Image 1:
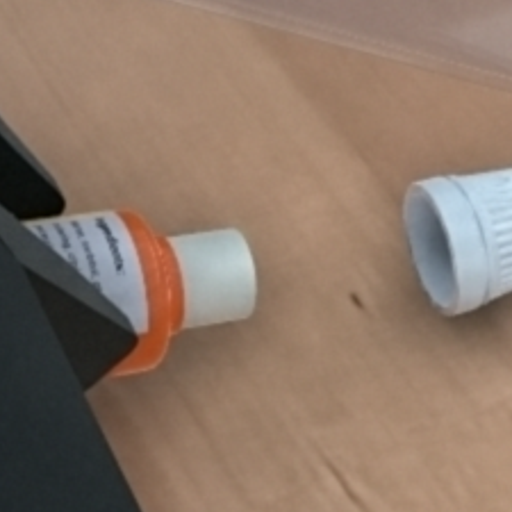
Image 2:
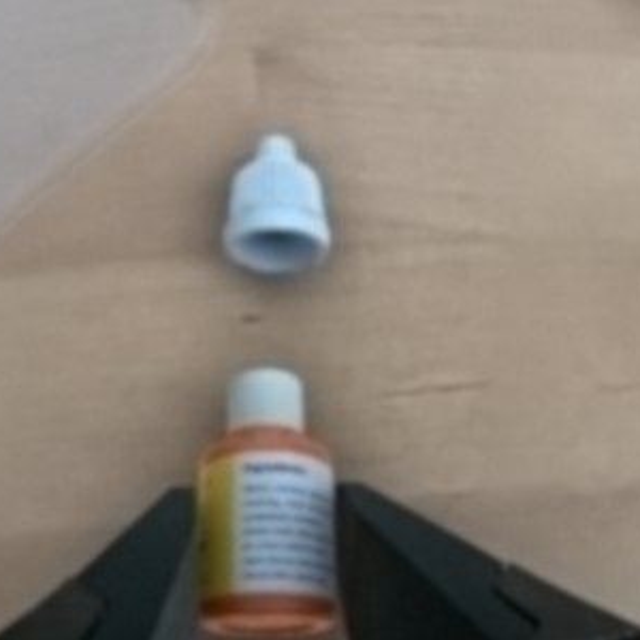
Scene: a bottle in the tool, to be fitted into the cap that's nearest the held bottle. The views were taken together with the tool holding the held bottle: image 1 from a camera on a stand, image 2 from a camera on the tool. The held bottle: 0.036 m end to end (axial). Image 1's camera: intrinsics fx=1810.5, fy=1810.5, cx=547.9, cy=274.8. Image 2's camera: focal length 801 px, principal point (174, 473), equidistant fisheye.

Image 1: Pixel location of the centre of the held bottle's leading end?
(238, 273)

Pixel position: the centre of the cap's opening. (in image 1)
(430, 250)

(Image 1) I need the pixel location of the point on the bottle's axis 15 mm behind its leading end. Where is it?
(115, 292)

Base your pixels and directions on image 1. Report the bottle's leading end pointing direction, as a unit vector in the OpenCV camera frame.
[0.85, -0.15, 0.51]

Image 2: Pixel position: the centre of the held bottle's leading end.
(264, 386)

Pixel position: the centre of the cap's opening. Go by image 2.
(276, 251)

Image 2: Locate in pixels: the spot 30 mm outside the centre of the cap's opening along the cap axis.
(275, 429)

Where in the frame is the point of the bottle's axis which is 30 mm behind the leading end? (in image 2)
(266, 582)

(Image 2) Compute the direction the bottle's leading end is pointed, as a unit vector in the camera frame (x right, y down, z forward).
[0.03, -0.93, 0.36]

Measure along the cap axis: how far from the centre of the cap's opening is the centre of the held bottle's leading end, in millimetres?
24.2 mm

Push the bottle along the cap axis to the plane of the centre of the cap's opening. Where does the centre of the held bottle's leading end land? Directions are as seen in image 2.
(266, 242)

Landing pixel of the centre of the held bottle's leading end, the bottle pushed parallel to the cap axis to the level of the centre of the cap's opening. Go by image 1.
(425, 222)

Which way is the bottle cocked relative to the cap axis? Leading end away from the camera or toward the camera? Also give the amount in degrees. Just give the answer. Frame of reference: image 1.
Away, 9°

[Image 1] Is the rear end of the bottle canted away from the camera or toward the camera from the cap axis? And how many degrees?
Toward, 9°

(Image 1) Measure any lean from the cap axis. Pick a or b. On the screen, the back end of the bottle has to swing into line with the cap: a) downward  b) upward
a

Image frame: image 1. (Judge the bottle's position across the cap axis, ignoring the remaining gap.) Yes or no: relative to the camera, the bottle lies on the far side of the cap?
No

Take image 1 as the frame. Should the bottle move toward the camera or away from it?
away

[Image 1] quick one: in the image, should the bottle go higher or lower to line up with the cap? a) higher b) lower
b

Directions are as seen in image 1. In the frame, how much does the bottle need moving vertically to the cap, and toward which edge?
3.4 mm, toward the bottom edge
